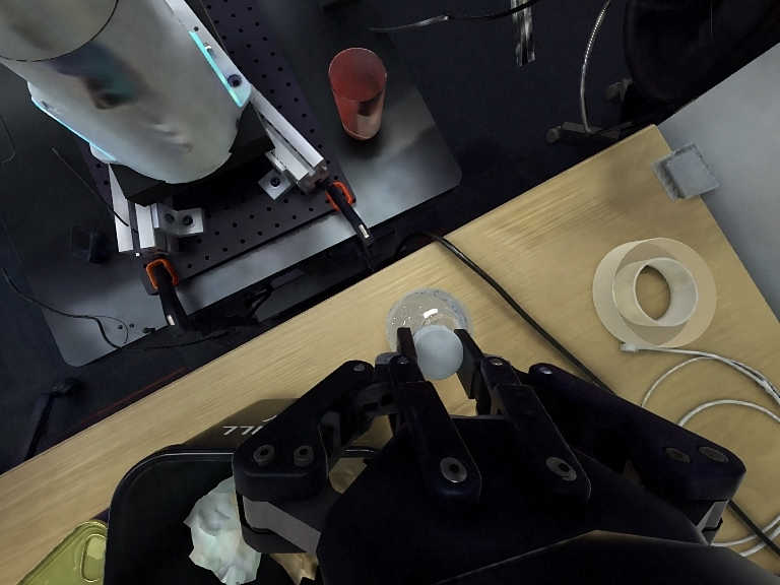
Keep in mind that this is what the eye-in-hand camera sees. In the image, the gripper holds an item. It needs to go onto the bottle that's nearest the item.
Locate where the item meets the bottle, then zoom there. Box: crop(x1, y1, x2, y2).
crop(370, 290, 490, 410)
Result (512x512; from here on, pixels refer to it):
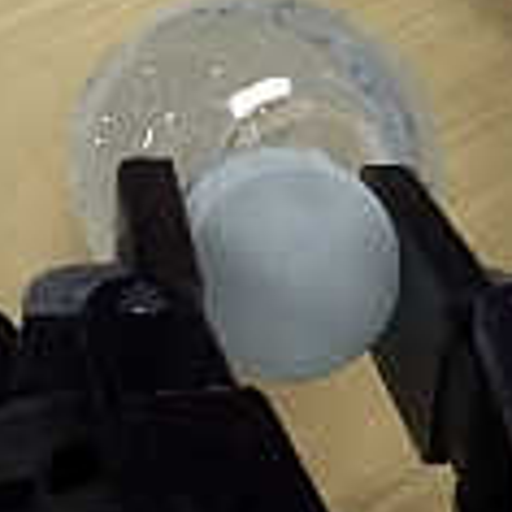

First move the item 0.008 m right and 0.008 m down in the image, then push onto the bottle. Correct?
No. That move goes the wrong way. Swing the item's tail end 4° up in the image, pivoting on its leading end. Shift the item 0.008 m right and 0.008 m up in the image. Then slide it straight on.

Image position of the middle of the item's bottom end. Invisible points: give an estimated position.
(272, 251)

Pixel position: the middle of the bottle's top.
(315, 186)

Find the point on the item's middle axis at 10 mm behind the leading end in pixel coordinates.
(288, 267)

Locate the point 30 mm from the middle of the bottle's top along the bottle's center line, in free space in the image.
(373, 204)

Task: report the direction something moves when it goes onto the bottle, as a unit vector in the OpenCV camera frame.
[-0.03, 0.08, 1.00]

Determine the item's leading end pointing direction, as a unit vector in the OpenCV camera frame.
[-0.04, 0.00, 1.00]

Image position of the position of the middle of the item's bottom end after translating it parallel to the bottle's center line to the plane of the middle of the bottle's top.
(261, 244)

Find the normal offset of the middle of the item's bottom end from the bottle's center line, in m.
0.011
